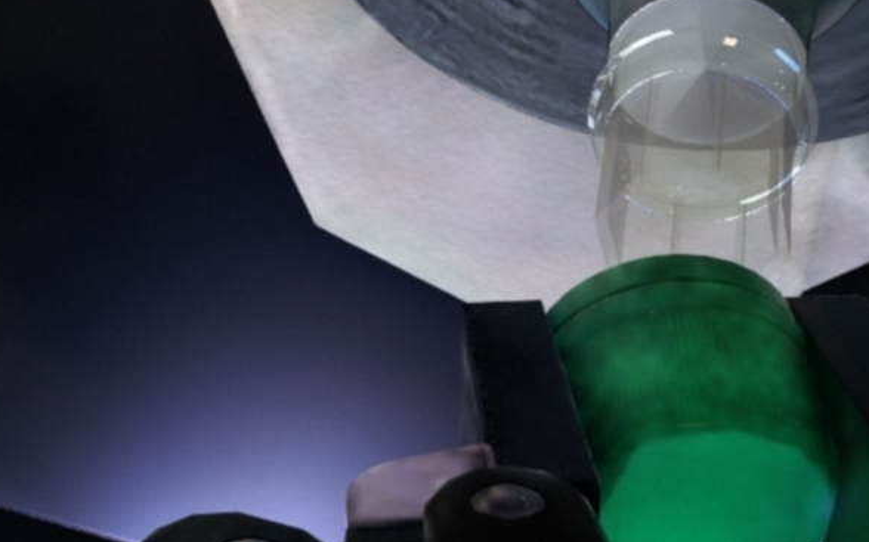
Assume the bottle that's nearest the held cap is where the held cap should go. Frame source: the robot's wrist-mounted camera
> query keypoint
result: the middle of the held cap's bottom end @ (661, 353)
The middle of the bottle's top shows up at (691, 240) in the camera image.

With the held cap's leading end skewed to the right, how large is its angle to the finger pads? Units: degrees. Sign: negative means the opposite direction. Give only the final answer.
0
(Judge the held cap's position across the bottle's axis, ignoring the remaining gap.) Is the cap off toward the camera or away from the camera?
toward the camera
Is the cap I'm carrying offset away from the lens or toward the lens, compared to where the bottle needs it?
It's offset toward the lens.
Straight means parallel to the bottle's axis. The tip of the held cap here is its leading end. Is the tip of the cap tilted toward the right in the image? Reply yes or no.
no
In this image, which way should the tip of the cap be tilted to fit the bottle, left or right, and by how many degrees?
Right, 12 degrees
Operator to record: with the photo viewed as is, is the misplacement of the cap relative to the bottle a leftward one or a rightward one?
Leftward
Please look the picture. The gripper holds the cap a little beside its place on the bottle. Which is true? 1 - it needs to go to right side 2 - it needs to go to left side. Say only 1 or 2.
1
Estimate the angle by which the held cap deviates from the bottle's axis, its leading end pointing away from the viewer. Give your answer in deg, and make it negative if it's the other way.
2
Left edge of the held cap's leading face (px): (526, 360)
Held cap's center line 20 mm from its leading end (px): (696, 515)
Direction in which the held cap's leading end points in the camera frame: [-0.01, -0.67, 0.74]
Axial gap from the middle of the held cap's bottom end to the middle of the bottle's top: 24.6 mm
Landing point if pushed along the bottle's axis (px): (677, 181)
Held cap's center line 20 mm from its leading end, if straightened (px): (645, 520)
